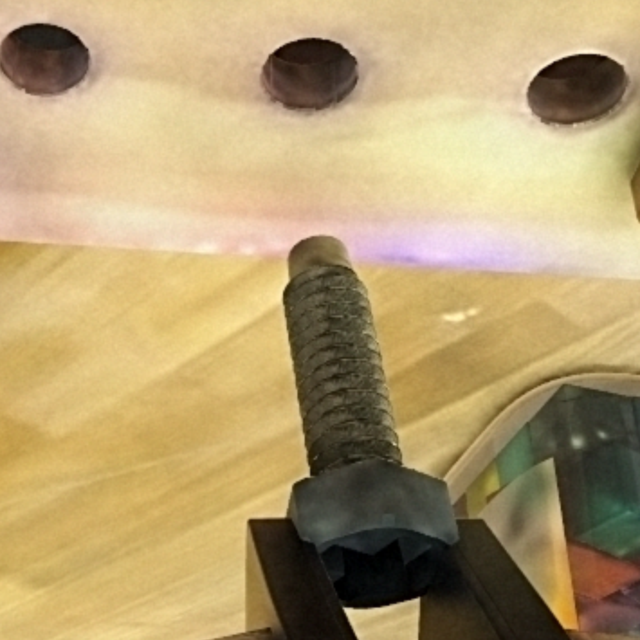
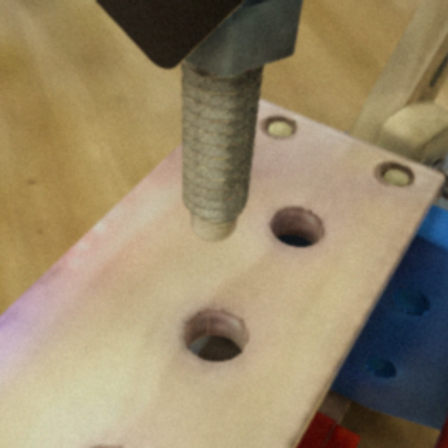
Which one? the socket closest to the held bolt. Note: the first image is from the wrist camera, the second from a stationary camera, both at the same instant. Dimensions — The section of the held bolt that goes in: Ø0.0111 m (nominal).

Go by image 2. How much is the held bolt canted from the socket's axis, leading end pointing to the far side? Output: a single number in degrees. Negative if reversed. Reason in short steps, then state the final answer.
If it were straight, the held bolt would be seen about 44° from end-on
It's seen about 38° from end-on
Its back end leans 44 - 38 = 6° to the near side, so its leading end points to the far side
Final answer: +6
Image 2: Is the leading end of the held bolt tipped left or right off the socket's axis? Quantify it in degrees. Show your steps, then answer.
Leading end at [213, 225]
30 mm back along its center line: [220, 96]
If it were straight, that would be at [221, 82]
The difference has a component of 0.1 px right
At about 6.83 px/mm, that's 0.1 / 6.83 = 0.0 mm
Its back end leans asin(0.0 / 30) = 0° that way
Final answer: 0°
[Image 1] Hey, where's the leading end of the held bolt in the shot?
[317, 253]
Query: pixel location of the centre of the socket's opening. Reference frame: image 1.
[308, 75]
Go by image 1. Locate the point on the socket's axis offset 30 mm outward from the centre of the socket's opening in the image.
[313, 221]
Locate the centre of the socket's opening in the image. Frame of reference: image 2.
[216, 334]
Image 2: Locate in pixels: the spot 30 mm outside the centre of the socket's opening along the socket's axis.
[223, 242]
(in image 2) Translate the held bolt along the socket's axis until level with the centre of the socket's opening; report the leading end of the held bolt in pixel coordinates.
[207, 332]
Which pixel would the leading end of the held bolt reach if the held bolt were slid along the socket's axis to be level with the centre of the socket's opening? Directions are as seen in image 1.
[311, 85]
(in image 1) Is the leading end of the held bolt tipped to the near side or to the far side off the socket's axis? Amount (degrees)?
far side, 2°
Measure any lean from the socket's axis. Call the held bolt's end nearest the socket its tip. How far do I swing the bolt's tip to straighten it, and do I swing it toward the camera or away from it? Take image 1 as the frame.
2°, toward the camera
